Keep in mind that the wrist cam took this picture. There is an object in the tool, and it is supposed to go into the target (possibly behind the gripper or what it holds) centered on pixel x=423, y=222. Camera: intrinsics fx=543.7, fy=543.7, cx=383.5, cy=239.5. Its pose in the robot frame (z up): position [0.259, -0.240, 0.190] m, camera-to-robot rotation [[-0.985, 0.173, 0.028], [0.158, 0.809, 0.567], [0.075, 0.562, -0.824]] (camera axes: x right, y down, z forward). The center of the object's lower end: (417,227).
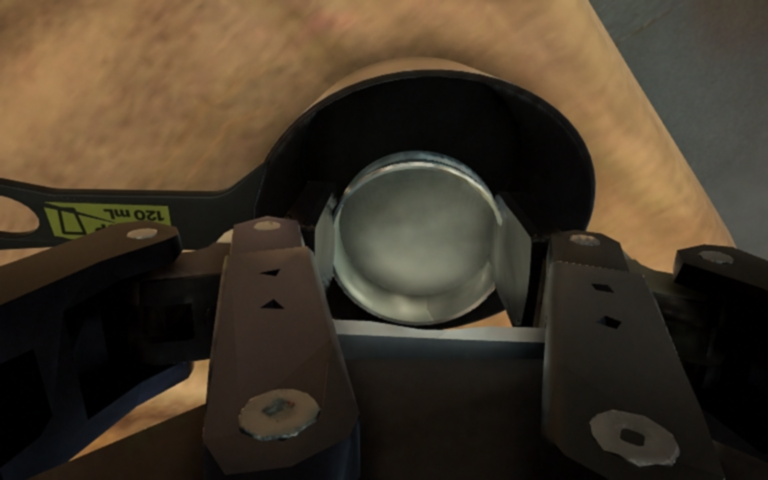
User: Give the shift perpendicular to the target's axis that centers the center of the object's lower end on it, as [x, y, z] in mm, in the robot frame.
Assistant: [-2.0, 1.8, 0.0]
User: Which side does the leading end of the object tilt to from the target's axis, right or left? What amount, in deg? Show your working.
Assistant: Leading end at (417,227)
10 mm back along its center line: (416,245)
If it were straight, that would be at (422,249)
The difference has a component of 4.3 px left
At about 4.12 px/mm, that's 4.3 / 4.12 = 1.0 mm
Its back end leans asin(1.0 / 10) = 6° that way, so its leading end points right
So: 6° right
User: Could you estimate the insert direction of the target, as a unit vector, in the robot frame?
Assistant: [0.00, 0.00, -1.00]
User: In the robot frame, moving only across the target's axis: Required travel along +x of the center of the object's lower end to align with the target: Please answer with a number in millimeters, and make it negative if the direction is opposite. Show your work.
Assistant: Move right ≈ 1.9 mm, along [-1.00, -0.08, 0.00]
Move to the far side ≈ 2.0 mm, along [-0.08, 1.00, 0.00]
x: 1.9 × -1.0 + 2.0 × -0.08 = -2.1 mm
So: -2.1
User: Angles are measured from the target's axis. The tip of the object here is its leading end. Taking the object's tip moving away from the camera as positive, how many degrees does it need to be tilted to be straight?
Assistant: -9°
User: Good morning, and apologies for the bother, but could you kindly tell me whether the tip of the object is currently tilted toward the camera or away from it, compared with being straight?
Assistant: Away
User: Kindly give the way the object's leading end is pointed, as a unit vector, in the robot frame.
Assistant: [-0.12, 0.14, -0.98]
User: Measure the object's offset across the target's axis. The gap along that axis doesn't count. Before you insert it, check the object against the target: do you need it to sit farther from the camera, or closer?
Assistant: Farther
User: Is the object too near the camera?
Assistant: Yes
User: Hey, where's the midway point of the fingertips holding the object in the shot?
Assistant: (415,222)
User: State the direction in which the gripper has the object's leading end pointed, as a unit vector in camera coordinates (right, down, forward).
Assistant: [0.06, -0.46, 0.89]
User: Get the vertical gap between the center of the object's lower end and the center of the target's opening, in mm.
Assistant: 4.4
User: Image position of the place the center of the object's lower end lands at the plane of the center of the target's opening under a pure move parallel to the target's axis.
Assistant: (415,218)
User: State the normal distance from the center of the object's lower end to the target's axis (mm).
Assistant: 2.8
